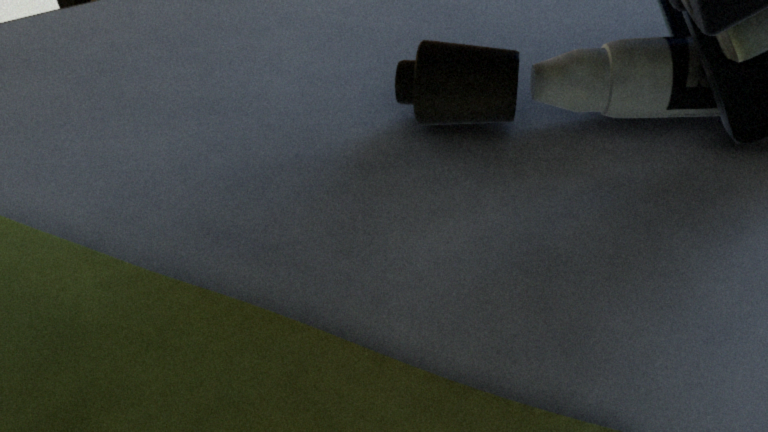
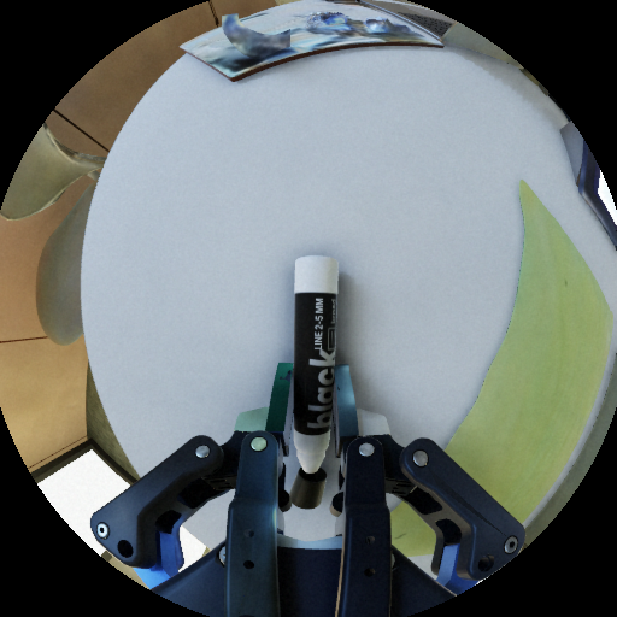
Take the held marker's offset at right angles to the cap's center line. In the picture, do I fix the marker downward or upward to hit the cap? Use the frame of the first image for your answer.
Fix it downward in the picture.
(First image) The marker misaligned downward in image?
No
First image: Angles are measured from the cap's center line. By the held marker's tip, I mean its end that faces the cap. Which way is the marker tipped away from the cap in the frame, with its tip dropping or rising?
dropping
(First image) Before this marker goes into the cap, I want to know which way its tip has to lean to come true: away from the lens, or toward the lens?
Away from the lens
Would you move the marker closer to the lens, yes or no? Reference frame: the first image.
Yes
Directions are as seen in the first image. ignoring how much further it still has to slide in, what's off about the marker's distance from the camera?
it's too far
